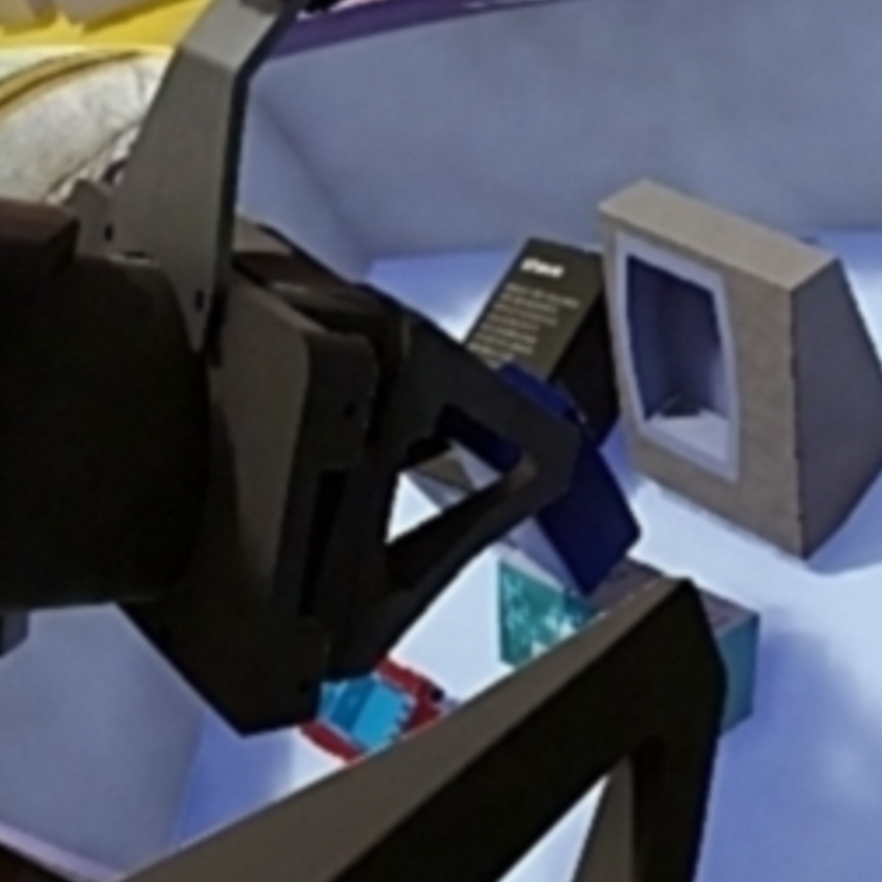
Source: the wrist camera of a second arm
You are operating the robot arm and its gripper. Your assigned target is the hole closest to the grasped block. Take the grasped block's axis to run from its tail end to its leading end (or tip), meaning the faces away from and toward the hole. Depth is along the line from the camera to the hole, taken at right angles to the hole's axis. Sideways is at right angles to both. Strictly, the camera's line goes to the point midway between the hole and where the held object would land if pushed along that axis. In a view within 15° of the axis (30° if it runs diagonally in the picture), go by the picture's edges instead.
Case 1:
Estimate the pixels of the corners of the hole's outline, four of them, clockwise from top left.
(620, 250), (719, 294), (732, 466), (639, 418)
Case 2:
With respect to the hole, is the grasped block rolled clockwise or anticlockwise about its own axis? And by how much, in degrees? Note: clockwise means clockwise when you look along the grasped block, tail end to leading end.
1.7° anticlockwise
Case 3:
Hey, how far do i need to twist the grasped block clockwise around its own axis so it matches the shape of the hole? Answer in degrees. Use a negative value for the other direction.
1.7
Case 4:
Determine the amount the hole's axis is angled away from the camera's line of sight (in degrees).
55.4
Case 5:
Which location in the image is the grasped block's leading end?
(578, 448)
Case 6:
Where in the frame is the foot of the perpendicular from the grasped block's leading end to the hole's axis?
(568, 440)
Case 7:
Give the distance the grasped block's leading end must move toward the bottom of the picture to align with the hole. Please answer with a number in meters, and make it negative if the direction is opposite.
-0.003
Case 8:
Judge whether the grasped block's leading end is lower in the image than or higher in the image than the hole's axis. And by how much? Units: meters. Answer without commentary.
0.003 m lower
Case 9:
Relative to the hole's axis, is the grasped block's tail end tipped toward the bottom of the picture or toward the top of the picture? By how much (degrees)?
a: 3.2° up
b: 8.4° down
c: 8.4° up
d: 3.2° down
b
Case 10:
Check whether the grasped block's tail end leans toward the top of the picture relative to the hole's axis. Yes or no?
no
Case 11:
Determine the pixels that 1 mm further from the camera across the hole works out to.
2.2
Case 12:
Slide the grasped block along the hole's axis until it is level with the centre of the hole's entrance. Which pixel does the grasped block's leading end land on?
(685, 368)
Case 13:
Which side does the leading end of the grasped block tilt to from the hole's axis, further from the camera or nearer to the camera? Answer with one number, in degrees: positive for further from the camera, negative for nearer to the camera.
-14.0
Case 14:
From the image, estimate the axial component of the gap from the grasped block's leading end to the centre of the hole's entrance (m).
0.040
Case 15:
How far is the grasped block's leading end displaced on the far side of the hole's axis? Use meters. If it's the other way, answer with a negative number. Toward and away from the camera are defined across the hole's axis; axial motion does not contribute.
-0.002
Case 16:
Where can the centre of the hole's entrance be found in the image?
(676, 360)
